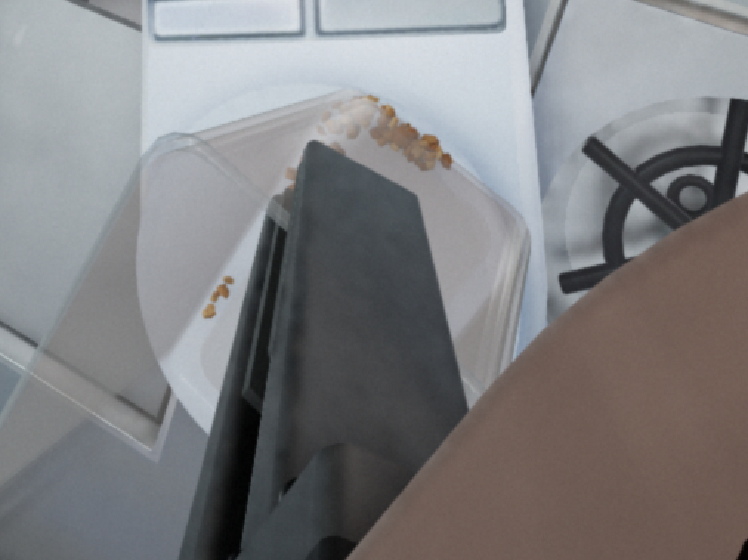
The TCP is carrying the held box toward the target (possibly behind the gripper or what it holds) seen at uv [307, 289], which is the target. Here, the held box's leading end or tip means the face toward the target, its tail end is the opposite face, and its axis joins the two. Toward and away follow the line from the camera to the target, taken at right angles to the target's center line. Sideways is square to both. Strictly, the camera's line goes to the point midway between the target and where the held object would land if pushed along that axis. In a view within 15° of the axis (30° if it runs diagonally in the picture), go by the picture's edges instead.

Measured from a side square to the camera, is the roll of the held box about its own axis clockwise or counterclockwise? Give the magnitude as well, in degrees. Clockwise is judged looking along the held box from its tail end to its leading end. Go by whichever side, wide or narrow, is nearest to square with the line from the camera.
counterclockwise, 4.1 degrees
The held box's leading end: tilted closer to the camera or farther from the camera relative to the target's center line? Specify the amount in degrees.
closer, 6.3 degrees
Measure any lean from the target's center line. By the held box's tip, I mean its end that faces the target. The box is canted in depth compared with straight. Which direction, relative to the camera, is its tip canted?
Toward the camera
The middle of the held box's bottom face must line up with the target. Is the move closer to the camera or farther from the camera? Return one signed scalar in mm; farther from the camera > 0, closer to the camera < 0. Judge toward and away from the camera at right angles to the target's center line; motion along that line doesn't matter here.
13
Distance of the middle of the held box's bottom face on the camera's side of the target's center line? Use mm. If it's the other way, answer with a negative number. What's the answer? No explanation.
13
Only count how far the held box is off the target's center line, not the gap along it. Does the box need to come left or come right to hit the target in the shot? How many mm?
Left, 9 mm
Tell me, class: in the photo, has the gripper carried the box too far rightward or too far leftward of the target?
It has carried it too far rightward.
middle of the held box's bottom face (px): (332, 302)
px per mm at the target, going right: 3.0
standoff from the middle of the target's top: 15 mm
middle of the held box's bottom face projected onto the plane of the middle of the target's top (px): (349, 283)
